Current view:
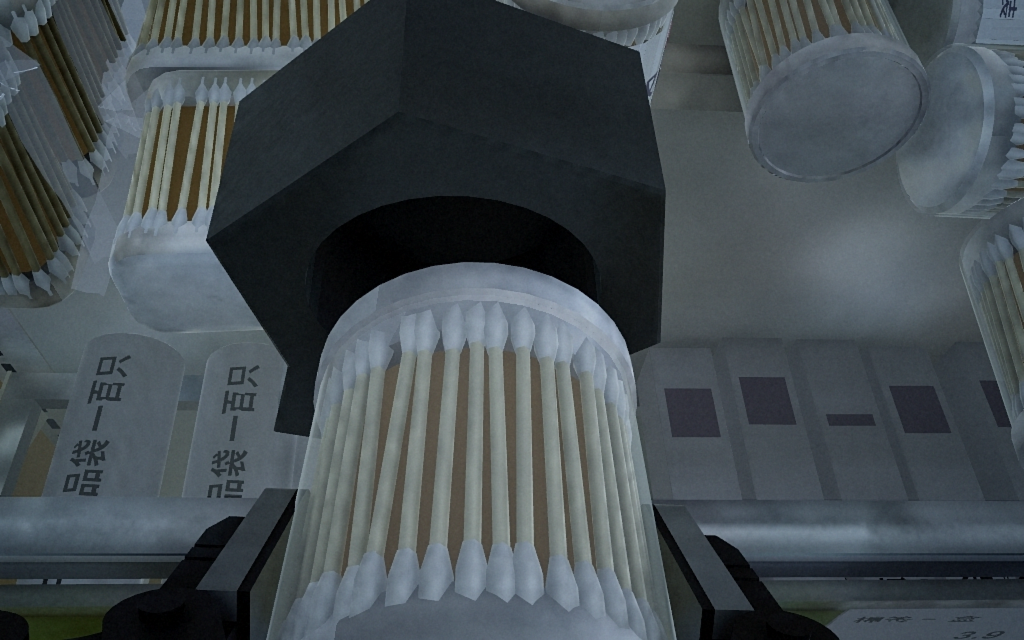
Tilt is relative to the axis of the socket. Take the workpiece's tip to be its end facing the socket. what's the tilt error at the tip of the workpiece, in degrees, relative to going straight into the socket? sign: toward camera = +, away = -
-14°
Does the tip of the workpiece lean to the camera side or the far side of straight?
It leans to the far side, by 14°.
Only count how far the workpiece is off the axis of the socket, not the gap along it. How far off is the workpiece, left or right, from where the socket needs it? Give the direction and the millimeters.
4.4 mm right
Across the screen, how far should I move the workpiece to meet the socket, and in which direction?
4.4 mm to the left
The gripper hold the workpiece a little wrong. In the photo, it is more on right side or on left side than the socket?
Right side
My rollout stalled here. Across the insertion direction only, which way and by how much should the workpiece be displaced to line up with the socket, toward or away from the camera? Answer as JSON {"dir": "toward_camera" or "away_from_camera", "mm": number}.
{"dir": "toward_camera", "mm": 0.9}
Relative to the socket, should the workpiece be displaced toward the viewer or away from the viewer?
Toward the viewer
